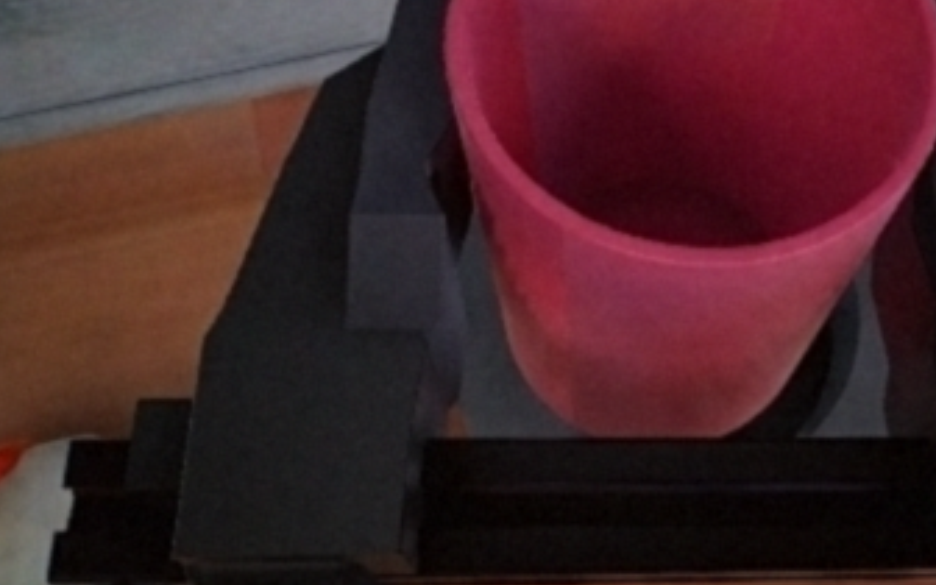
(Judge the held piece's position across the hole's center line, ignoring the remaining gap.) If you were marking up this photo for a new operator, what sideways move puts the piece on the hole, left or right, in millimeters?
Right, 7.0 mm
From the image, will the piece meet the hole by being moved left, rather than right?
No
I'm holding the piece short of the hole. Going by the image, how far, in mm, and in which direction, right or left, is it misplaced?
7.0 mm, left
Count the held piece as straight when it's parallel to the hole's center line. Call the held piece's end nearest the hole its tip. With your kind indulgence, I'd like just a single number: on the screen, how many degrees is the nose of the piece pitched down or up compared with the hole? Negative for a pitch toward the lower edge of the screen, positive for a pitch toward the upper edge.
-16°
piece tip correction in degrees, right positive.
2
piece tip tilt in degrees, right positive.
-2
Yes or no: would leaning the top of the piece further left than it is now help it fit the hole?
yes
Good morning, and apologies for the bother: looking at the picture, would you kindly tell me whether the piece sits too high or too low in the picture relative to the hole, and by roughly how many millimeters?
Too low, by 2.4 mm
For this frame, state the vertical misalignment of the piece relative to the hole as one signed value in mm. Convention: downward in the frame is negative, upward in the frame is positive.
-2.4 mm
